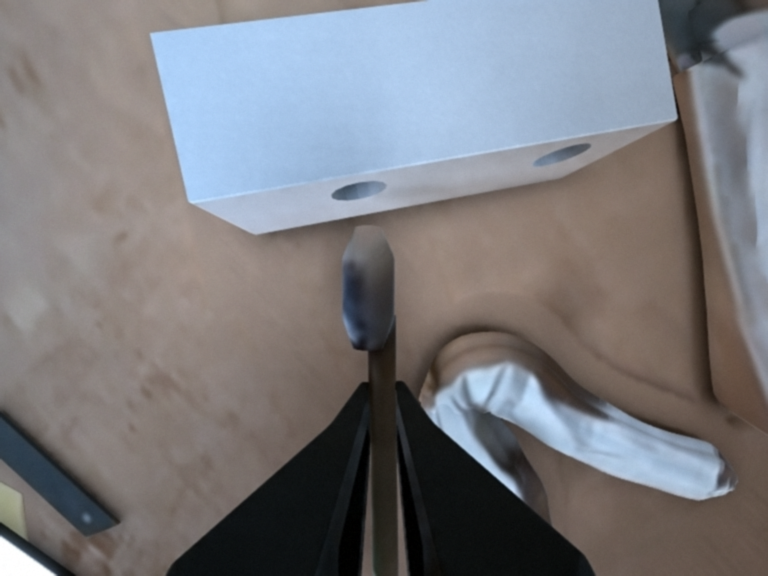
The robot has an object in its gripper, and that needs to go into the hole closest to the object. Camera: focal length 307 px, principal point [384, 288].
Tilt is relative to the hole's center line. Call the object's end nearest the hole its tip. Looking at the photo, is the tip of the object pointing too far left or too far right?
It's pointing too far right.
